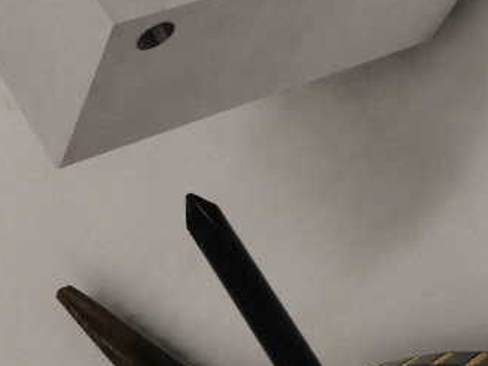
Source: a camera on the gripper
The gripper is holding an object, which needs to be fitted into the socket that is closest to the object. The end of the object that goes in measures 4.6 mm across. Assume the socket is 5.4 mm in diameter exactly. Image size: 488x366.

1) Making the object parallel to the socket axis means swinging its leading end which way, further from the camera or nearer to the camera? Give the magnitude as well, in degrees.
nearer, 15°

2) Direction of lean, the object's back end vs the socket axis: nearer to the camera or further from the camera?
nearer
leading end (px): (188, 195)
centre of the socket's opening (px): (155, 36)
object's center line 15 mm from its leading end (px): (247, 288)
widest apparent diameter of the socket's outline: 44 px
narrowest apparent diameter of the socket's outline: 19 px
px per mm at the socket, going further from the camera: 3.5

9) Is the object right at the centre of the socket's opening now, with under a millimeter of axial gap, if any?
no
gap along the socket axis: 19.8 mm
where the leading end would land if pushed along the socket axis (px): (107, 64)
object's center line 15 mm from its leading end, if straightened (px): (253, 299)
